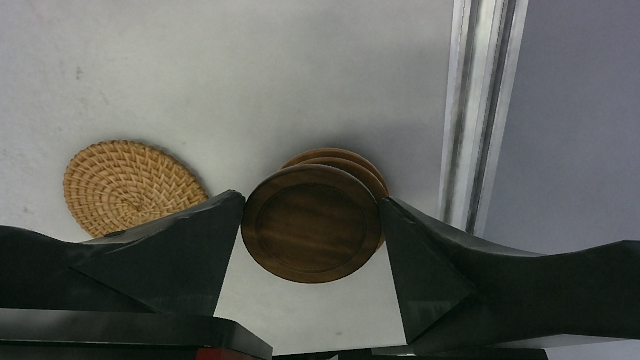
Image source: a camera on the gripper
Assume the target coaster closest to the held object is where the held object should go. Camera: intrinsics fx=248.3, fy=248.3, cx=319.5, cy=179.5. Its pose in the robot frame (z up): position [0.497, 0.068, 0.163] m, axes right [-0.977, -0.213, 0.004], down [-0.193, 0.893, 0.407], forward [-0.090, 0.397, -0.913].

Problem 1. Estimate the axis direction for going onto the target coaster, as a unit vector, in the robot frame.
[0.00, 0.00, -1.00]

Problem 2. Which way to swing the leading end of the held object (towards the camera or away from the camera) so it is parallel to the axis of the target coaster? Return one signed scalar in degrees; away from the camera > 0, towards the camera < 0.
1

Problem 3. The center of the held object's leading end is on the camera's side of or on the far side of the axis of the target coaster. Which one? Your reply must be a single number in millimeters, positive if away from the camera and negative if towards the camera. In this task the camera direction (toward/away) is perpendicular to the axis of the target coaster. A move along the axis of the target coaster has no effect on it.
-2

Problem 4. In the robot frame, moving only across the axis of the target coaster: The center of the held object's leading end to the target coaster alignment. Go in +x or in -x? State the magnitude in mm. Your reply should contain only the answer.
11 mm -x

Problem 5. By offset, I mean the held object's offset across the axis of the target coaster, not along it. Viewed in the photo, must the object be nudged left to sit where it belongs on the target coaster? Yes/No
No

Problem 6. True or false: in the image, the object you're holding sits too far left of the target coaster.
True

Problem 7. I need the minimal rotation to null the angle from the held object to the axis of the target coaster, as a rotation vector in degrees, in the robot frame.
[1, 0, 0]

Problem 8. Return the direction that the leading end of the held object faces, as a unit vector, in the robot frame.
[0.00, -0.02, -1.00]
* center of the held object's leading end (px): x=311, y=226
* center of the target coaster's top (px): x=327, y=222
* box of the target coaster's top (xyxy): [262, 160, 392, 271]
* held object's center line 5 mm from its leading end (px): x=311, y=230
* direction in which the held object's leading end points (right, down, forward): [0.00, -0.43, 0.90]
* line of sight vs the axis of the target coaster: 34°
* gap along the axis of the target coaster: 8 mm
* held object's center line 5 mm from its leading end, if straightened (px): x=311, y=230
